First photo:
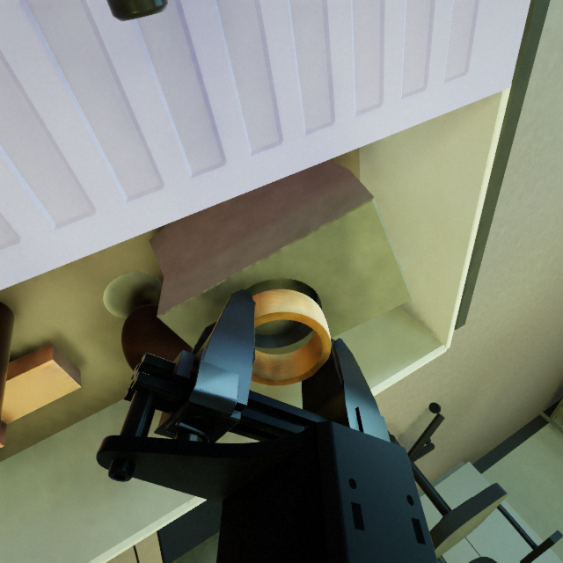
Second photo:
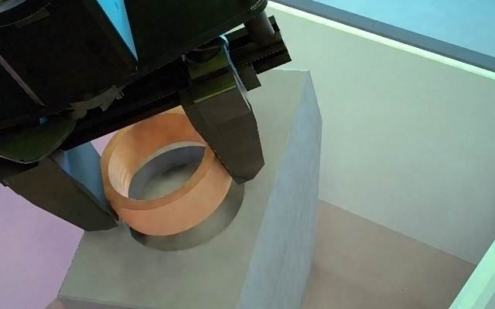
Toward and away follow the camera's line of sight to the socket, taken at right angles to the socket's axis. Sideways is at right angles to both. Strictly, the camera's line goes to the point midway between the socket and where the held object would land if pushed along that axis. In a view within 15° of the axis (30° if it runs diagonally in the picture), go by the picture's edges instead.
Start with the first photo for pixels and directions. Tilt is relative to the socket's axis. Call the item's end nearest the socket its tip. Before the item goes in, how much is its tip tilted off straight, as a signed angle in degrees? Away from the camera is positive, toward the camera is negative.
+4°
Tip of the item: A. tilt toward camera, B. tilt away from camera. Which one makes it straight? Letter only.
A
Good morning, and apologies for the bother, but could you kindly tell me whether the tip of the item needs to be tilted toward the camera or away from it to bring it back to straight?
Toward
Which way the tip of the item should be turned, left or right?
It should be turned to the left.
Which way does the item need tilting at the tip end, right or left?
Left
